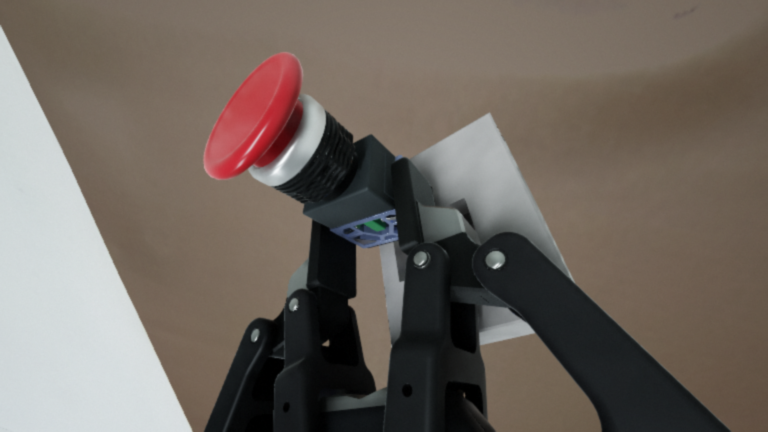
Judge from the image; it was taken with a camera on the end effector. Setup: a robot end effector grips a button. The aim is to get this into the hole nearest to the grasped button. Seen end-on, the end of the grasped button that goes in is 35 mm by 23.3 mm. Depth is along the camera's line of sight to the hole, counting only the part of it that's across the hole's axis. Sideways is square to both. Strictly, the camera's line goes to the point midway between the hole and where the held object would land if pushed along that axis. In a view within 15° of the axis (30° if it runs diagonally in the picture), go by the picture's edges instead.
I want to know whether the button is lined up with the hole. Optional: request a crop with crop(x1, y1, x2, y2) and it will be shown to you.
crop(190, 30, 540, 380)
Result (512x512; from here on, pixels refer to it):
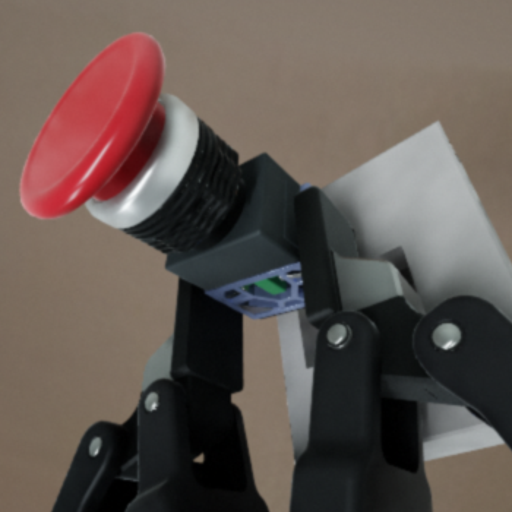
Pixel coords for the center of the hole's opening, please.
(353, 307)
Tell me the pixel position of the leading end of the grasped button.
(306, 276)
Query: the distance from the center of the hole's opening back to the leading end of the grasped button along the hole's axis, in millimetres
1 mm
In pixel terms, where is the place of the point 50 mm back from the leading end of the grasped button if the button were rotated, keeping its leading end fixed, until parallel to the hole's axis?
(185, 193)
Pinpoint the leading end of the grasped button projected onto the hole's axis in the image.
(351, 306)
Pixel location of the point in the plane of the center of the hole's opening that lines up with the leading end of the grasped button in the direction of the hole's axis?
(308, 278)
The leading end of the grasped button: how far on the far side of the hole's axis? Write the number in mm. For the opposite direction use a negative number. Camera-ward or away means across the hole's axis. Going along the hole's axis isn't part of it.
20
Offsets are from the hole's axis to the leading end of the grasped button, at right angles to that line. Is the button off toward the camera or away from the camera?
away from the camera
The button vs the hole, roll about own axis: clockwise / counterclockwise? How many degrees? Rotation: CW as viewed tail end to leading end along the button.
clockwise, 10°
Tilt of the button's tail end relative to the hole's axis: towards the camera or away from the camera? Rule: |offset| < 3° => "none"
none
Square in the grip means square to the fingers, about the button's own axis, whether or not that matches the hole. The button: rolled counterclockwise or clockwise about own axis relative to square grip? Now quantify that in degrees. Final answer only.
clockwise, 9°
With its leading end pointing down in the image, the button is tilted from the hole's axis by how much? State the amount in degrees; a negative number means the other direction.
0
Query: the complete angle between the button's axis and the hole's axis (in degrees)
0°
